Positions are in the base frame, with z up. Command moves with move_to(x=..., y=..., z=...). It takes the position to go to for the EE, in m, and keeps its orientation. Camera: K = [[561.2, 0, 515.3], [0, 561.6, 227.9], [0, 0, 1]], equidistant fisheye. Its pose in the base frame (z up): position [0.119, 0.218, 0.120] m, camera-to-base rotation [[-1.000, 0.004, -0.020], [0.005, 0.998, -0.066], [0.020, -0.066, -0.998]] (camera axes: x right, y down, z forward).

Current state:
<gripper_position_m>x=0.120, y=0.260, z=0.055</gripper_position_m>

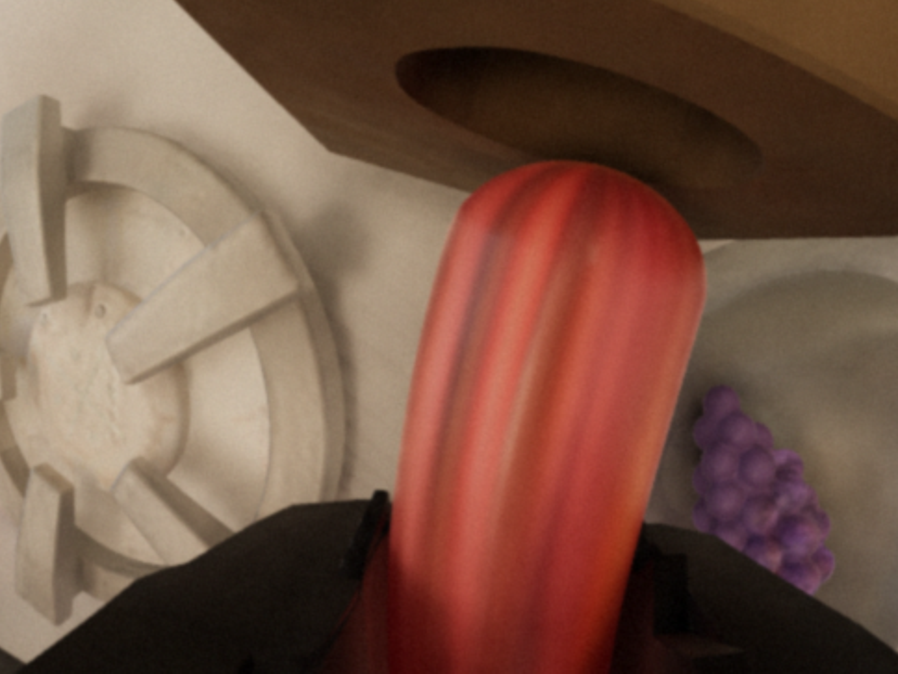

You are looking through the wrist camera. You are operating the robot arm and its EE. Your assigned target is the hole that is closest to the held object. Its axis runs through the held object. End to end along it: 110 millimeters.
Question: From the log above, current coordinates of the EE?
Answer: x=0.120, y=0.260, z=0.055
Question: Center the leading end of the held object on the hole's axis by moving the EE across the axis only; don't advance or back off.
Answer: move_to(x=0.121, y=0.260, z=0.065)
